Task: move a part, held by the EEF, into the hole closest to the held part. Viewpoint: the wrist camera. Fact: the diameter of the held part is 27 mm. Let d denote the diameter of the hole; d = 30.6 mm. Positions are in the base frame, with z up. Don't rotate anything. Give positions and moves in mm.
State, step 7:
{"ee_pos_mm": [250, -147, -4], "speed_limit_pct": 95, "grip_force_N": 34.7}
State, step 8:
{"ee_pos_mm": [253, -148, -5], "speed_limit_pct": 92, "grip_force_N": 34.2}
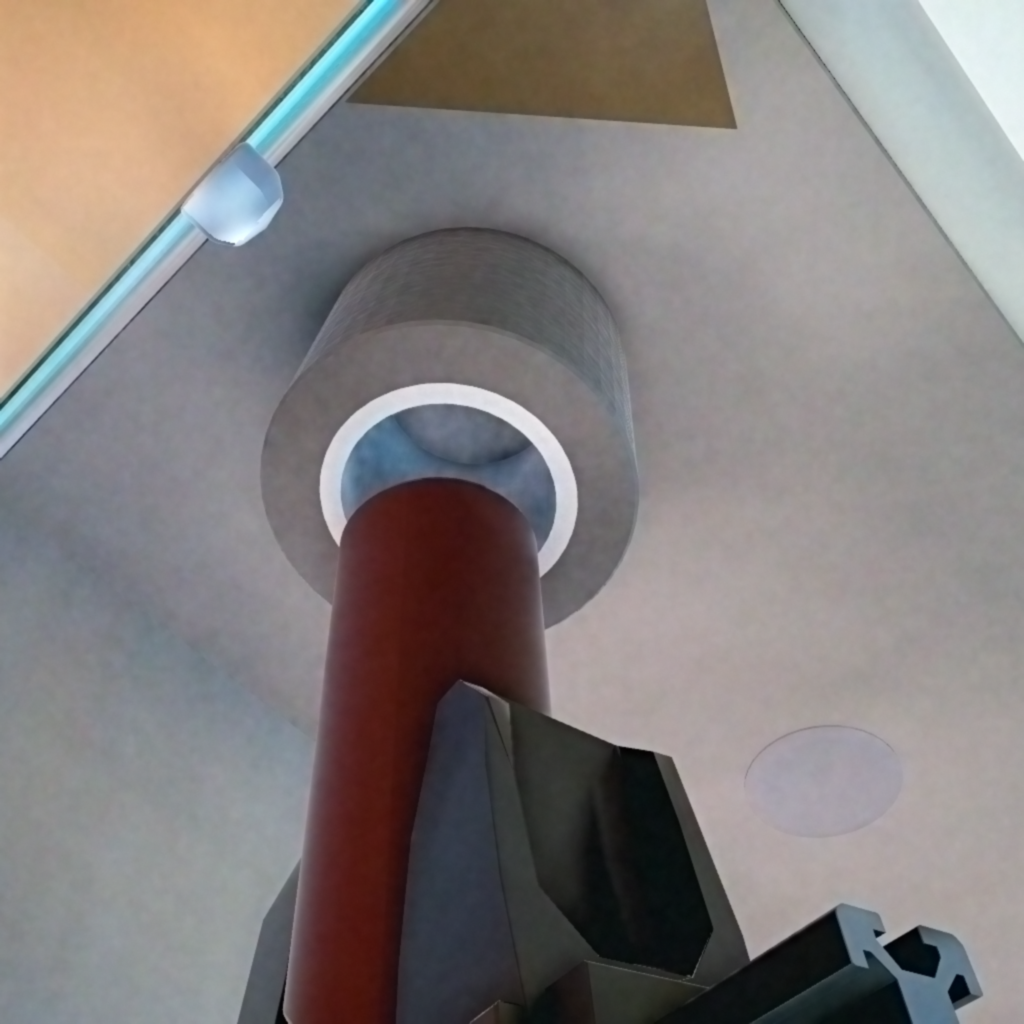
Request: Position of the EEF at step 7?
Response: [250, -147, -4]

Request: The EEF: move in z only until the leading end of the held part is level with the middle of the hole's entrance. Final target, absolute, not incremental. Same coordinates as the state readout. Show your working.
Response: Now at [253, -148, -5]
Move by [0, 0, -7]
x: 253 + 0 = 253
y: -148 + 0 = -148
z: -5 - 7 = -12
Answer: [253, -148, -12]

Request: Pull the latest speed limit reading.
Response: 92%
